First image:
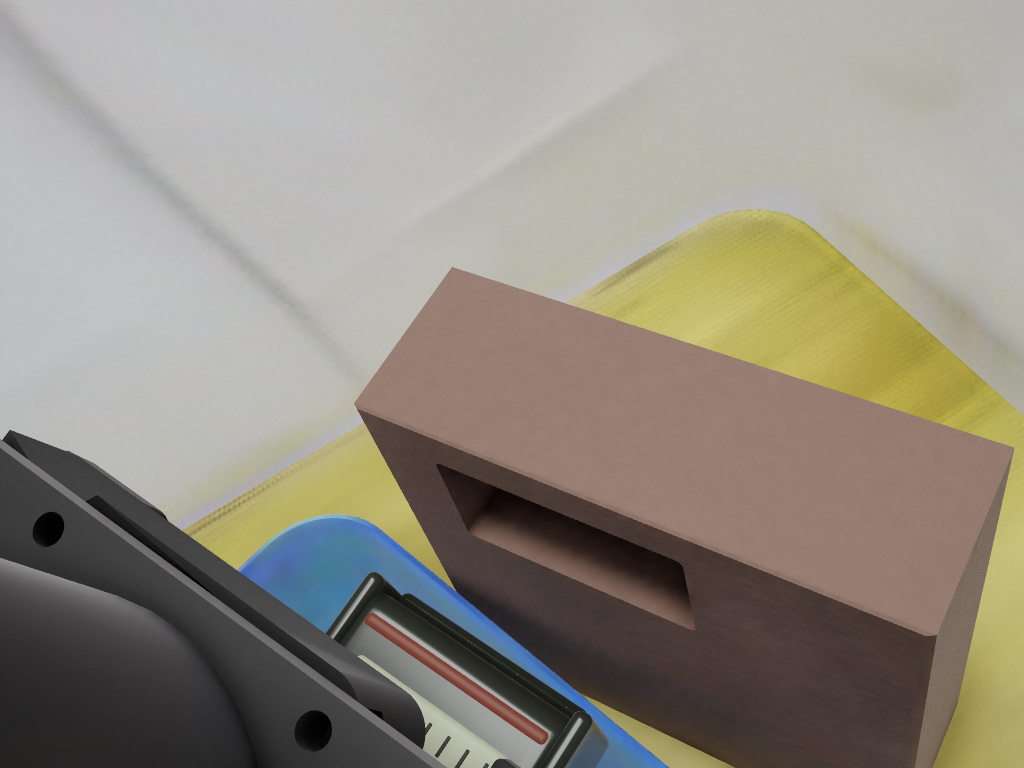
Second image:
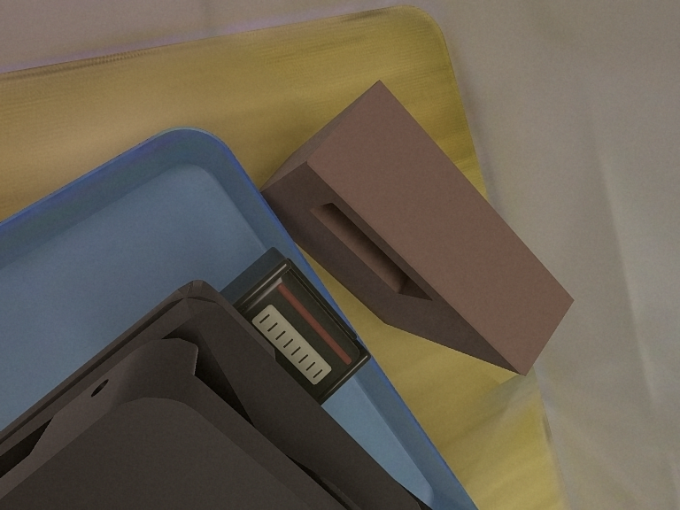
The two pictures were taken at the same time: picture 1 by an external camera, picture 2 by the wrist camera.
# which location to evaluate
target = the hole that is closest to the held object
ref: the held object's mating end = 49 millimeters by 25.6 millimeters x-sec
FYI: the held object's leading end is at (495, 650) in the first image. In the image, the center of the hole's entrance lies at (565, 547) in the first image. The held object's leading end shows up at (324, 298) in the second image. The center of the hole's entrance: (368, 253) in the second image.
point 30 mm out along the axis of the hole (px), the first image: (485, 683)
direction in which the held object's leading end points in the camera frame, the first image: [0.56, -0.79, 0.25]
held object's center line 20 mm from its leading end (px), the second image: (283, 335)
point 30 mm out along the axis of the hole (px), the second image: (318, 316)
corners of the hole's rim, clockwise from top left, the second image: (307, 209), (332, 202), (434, 301), (396, 293)
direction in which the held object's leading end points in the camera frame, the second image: [0.74, -0.66, 0.12]
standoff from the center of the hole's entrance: 23 mm
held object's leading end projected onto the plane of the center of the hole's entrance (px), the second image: (363, 249)
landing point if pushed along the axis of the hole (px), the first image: (557, 546)

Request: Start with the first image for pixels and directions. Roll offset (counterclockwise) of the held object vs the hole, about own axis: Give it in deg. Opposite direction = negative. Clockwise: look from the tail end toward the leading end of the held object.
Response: -6

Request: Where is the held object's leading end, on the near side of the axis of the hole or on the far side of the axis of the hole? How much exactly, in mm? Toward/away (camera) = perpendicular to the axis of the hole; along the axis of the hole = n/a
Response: far side, 2 mm

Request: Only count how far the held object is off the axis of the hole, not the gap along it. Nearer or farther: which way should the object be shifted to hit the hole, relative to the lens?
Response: Nearer

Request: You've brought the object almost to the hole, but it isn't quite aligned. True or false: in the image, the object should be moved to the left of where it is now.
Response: False

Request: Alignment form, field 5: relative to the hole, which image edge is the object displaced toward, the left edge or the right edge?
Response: Left edge

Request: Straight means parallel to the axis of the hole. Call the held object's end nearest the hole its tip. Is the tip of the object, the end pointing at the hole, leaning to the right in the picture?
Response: Yes

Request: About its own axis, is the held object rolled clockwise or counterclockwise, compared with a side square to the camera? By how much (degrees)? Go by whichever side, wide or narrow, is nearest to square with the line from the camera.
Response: counterclockwise, 17°

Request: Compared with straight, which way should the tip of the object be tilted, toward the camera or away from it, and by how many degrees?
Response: Away from the camera, 10°

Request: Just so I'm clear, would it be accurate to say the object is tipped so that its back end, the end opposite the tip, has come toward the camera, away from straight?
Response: No
